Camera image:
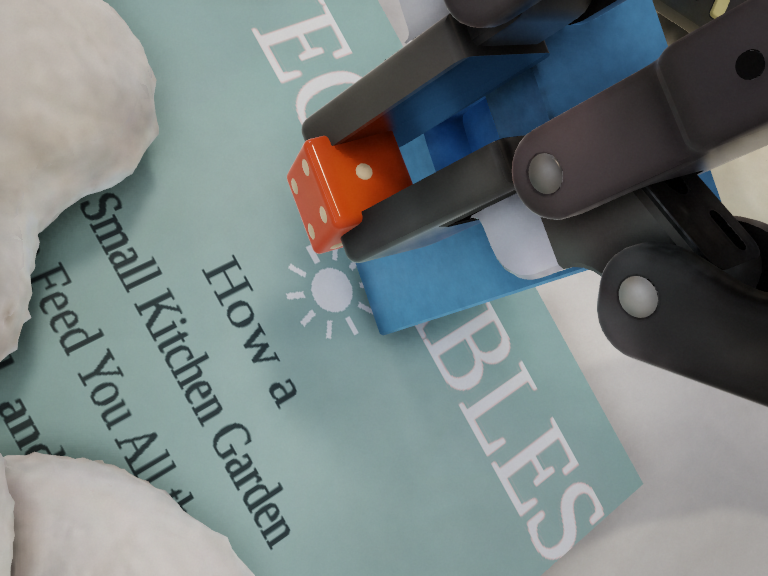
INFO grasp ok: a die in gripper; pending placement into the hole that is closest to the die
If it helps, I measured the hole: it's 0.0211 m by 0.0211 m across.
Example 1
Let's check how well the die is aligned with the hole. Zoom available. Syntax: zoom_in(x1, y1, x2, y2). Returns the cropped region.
zoom_in(260, 0, 610, 350)
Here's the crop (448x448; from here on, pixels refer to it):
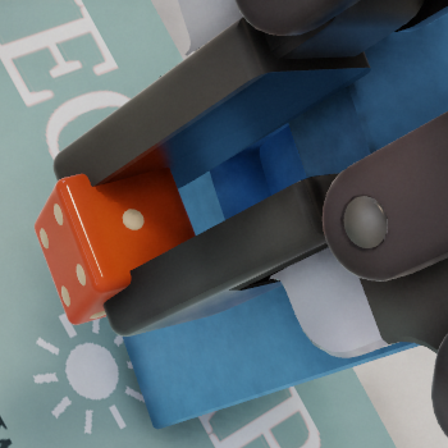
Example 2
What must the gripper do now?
Swing the die's rear end 7° nearer to the camera, pivoting on its leading end. Turn it 6° clockwise, as seen from its rear end. Then guide it straight in.
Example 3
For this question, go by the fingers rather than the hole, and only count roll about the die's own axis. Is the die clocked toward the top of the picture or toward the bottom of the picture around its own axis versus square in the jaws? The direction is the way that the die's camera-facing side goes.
Up
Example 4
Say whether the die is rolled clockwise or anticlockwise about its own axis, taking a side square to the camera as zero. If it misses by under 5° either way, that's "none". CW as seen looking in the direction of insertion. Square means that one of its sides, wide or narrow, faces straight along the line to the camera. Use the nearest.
Anticlockwise
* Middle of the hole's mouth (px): (264, 203)
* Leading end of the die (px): (169, 227)
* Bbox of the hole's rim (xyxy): [204, 101, 332, 294]
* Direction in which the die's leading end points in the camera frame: [0.89, -0.28, 0.37]
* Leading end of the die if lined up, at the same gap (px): (169, 224)
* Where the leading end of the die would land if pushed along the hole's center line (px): (265, 206)
